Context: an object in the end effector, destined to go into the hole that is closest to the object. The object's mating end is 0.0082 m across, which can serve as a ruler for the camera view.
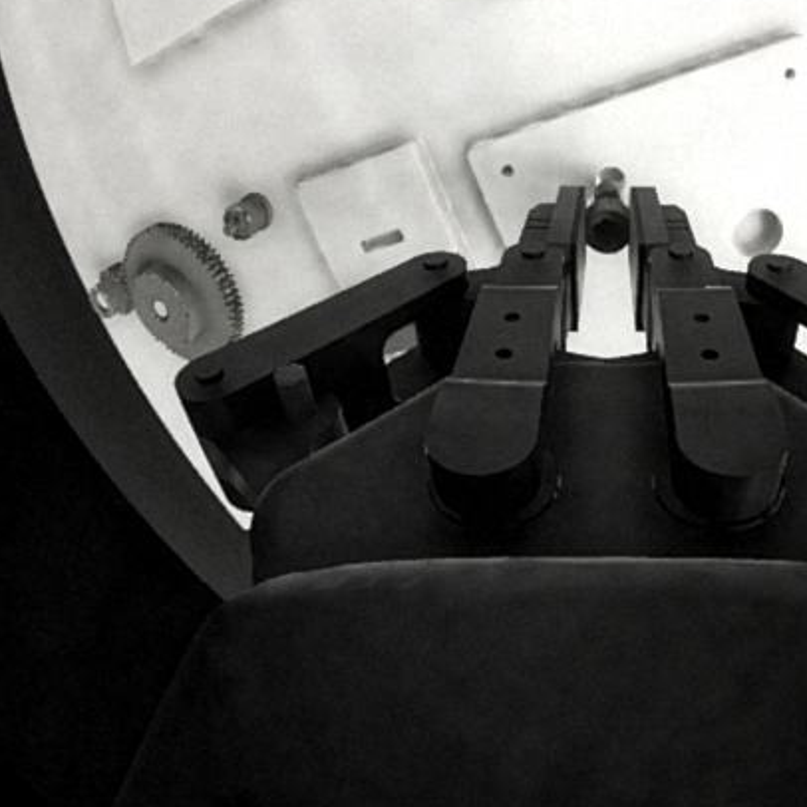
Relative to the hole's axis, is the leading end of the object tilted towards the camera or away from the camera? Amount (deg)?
3° towards
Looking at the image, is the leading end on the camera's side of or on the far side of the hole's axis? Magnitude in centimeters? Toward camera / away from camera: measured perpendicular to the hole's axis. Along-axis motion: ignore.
0.16 cm to the far side
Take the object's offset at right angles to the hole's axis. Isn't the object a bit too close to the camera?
No
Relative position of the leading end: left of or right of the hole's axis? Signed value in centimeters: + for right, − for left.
-0.03
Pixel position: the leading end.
(609, 191)
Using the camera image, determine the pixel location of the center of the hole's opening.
(611, 180)
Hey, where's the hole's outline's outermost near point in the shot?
(611, 166)
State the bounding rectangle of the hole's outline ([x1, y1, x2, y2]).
[596, 166, 625, 194]
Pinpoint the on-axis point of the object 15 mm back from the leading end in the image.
(608, 211)
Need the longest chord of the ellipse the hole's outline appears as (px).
29
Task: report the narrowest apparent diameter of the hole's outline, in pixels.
28
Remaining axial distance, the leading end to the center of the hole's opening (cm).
0.59 cm
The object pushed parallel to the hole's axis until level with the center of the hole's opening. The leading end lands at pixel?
(609, 185)
